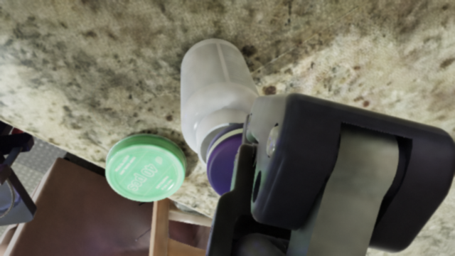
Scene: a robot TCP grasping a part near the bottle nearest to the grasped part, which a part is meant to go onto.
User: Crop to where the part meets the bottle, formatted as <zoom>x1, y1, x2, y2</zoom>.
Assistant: <zoom>140, 76, 320, 256</zoom>
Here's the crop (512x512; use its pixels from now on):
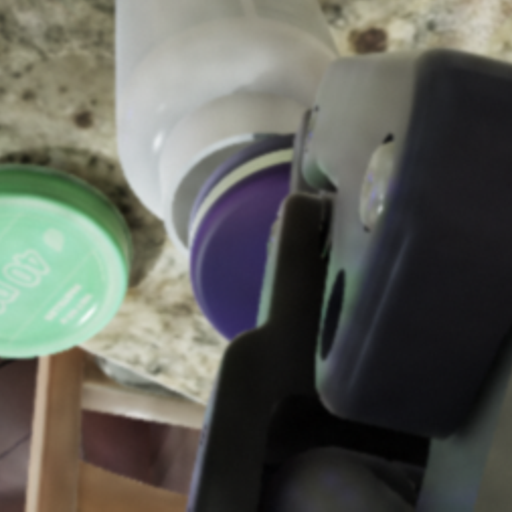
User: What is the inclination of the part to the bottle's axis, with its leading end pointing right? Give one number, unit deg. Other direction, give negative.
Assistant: 2
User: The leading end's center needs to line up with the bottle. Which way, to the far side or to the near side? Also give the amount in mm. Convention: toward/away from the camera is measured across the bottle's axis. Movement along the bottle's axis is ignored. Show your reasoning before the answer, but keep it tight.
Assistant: Leading end at (298, 229), bottle at (254, 209)
Gap along the axis ≈ 5.2 mm
Pushed straight on, it lands at (294, 212)
Its miss has a component of 11.6 px to the far side
Scale that way ≈ 4.15 px/mm
Offset = 11.6 / 4.15 = 2.8 mm
So: Near side, 2.8 mm
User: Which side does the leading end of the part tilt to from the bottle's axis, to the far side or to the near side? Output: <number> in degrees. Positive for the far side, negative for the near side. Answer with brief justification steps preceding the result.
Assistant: If it were straight, the part would be seen about 41° from end-on
It's seen about 33° from end-on
Its rear end leans 41 - 33 = 8° to the near side, so its leading end points to the far side
So: 8
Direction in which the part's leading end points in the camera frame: [-0.06, -0.45, 0.89]
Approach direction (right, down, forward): [-0.12, -0.56, 0.82]
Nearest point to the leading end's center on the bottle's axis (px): (258, 226)
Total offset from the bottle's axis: 7.5 mm
